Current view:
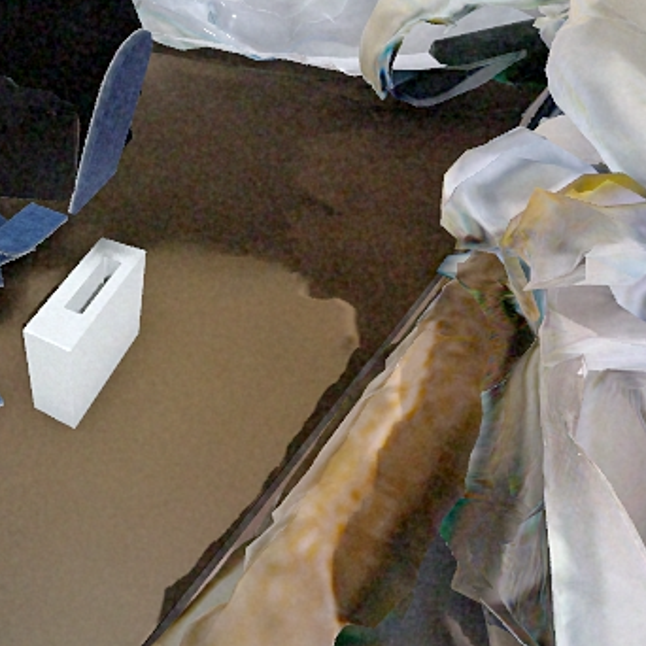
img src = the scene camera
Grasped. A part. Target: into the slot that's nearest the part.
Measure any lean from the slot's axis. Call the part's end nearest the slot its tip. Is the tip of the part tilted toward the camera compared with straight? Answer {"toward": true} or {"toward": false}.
{"toward": false}
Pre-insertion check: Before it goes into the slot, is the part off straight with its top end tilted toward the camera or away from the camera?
Its top end is tilted 8° toward the camera.
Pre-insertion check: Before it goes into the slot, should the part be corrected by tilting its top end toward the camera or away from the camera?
Its top end should be tilted 8° away from the camera.
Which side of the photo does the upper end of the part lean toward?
The right.
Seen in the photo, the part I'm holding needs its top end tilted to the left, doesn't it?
Yes
